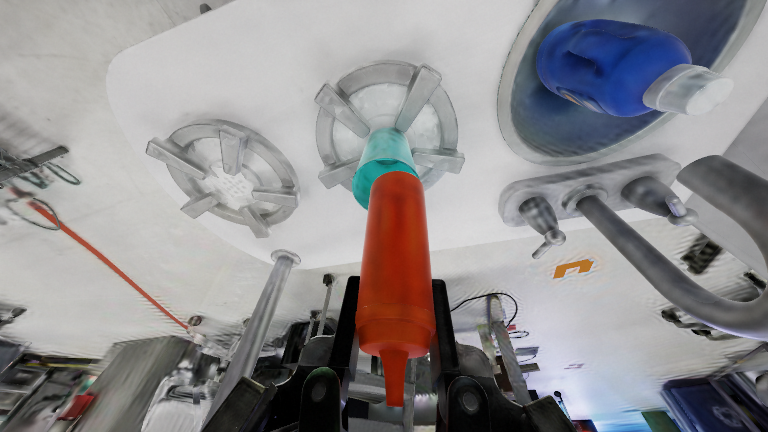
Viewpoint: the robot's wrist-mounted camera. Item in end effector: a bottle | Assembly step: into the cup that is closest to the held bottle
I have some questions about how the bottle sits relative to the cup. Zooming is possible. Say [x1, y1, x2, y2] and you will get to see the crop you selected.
[190, 0, 600, 410]
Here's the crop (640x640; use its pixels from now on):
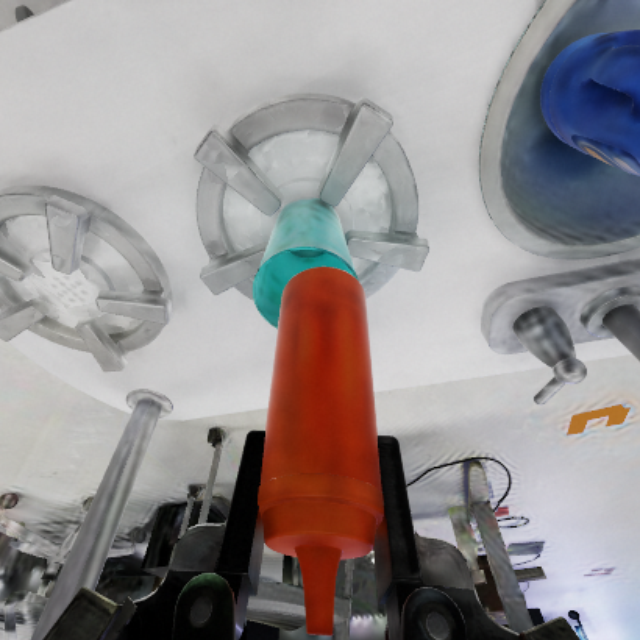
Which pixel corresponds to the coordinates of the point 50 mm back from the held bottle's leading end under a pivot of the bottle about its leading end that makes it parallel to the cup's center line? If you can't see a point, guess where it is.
[325, 391]
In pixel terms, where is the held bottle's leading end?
[323, 299]
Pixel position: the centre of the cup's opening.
[306, 296]
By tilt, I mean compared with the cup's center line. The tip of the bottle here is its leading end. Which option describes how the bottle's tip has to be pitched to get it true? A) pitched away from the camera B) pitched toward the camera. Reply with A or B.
A
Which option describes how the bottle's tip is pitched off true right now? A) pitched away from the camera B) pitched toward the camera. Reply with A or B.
B
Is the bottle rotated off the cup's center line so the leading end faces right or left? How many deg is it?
Right, 2°
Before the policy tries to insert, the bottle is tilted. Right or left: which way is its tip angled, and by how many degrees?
Right, 2 degrees
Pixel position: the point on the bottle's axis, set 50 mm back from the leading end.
[321, 397]
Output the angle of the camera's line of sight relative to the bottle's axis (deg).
40°
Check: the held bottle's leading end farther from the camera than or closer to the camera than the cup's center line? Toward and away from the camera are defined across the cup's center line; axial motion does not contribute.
Closer
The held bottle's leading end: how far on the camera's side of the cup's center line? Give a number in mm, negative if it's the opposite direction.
+3.1
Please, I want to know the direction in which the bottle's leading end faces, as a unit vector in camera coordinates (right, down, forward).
[0.05, -0.72, 0.69]
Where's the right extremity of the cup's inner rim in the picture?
[357, 296]
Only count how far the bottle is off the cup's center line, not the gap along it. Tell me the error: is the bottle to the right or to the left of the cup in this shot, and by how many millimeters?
To the right, 7.6 millimeters
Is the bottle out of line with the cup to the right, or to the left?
right
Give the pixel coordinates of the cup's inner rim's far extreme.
[306, 334]
